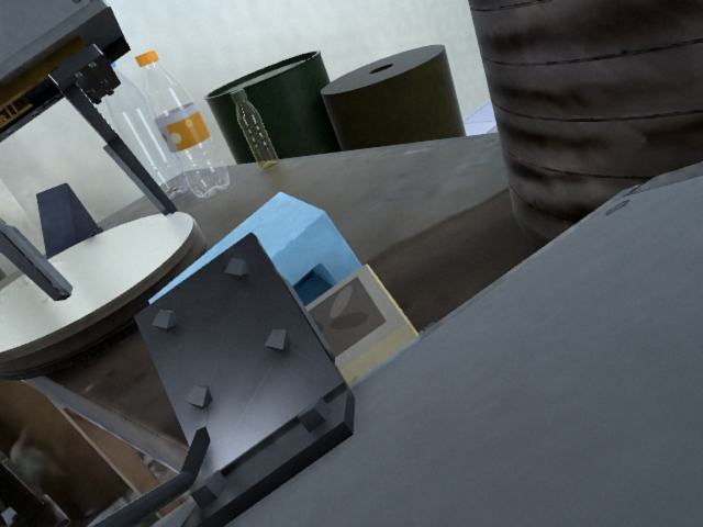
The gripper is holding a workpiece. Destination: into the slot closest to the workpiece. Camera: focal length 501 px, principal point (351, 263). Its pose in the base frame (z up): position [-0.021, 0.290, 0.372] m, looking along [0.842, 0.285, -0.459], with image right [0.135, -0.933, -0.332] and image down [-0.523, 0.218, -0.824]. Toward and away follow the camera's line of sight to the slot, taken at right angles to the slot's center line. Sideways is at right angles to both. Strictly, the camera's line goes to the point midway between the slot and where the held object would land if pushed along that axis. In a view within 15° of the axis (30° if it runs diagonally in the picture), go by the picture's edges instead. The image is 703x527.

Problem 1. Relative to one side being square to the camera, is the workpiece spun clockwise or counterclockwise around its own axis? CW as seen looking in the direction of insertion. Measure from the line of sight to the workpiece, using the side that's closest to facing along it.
Counterclockwise

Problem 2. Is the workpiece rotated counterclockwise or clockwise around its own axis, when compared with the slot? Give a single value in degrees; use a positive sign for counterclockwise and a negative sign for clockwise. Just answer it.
1

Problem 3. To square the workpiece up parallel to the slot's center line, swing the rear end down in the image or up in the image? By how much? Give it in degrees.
Up, 14°

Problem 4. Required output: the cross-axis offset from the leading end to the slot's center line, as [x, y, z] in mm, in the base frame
[-8.8, 11.2, -2.1]

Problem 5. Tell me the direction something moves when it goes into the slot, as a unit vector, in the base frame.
[0.79, 0.62, 0.00]

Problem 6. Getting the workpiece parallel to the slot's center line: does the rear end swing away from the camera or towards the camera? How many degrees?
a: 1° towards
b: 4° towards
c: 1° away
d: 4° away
d

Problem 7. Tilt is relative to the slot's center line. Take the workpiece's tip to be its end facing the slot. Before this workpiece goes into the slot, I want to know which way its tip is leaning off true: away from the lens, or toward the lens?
Away from the lens

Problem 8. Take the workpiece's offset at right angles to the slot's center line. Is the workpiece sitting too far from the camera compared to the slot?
Yes

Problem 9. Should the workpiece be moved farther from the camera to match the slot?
No

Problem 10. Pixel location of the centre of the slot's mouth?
(288, 318)

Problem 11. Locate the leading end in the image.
(327, 314)

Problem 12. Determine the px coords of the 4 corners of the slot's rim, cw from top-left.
(224, 346), (320, 261), (345, 294), (255, 376)

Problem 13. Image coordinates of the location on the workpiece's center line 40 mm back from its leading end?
(349, 363)

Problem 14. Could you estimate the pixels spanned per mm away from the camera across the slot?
1.7

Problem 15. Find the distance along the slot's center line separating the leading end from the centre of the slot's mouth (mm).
18.9 mm

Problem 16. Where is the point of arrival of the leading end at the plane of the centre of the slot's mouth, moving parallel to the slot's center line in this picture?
(311, 300)
